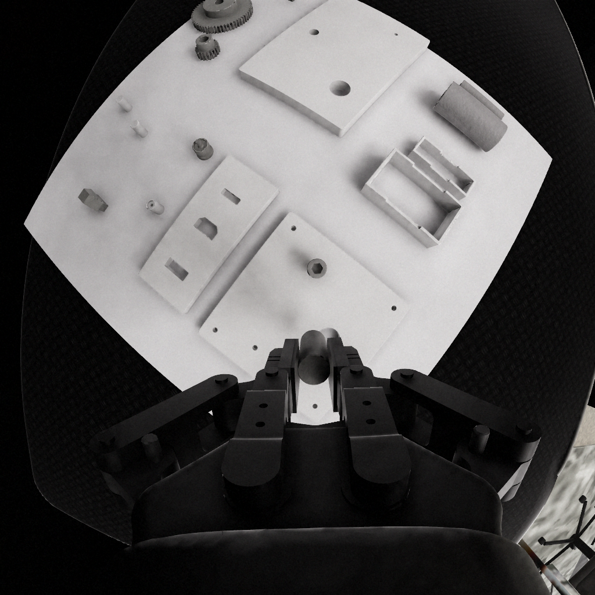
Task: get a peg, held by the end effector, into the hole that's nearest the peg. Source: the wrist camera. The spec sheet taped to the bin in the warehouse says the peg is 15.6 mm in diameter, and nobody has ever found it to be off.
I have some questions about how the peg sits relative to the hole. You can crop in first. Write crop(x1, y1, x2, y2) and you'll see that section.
crop(280, 300, 380, 400)
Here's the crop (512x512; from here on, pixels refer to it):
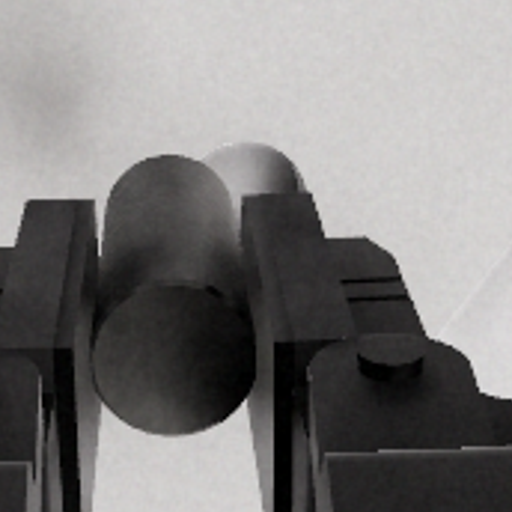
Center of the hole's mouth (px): (245, 203)
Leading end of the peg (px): (169, 215)
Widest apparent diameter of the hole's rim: 125 px
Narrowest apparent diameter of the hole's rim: 120 px
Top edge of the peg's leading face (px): (169, 153)
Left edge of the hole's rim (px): (182, 204)
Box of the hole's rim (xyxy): [182, 142, 306, 264]
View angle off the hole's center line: 11°
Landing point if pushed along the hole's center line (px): (162, 188)
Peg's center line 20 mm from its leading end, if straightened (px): (177, 247)
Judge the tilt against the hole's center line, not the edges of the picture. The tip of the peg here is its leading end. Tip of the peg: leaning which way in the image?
Right
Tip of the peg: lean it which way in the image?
Left
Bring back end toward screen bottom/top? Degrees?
Toward screen top, 6°
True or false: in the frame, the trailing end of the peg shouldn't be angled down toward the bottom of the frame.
True
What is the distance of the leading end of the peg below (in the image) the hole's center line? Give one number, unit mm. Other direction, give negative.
-2.1
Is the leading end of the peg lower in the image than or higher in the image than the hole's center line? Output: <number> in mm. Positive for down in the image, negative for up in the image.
-2.1
